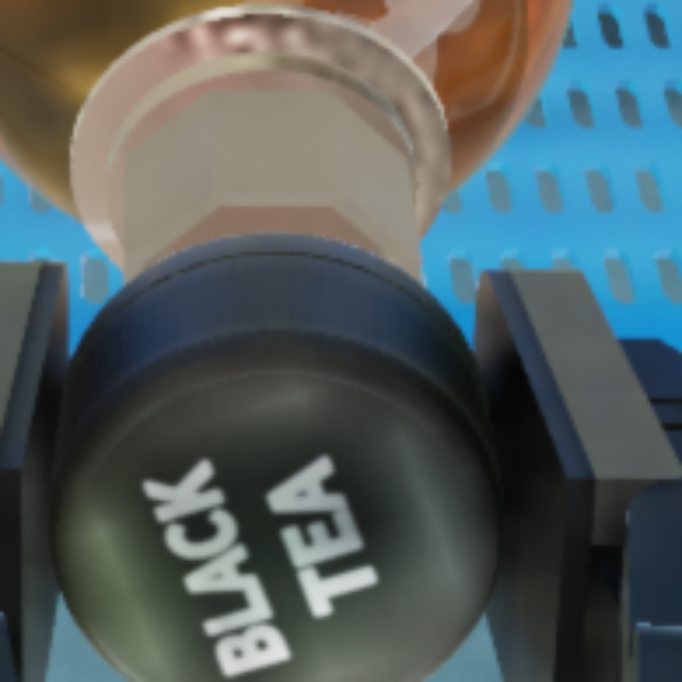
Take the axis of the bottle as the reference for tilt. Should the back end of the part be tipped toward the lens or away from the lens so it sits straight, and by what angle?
Away from the lens, 15°

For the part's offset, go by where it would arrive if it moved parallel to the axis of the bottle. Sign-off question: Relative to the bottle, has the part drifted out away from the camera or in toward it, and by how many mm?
In toward the camera, 5.5 mm

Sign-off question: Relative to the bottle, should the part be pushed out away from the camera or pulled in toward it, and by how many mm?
Out away from the camera, 5.5 mm

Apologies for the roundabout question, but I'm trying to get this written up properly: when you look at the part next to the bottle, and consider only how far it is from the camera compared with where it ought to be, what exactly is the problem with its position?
It's too close to the camera
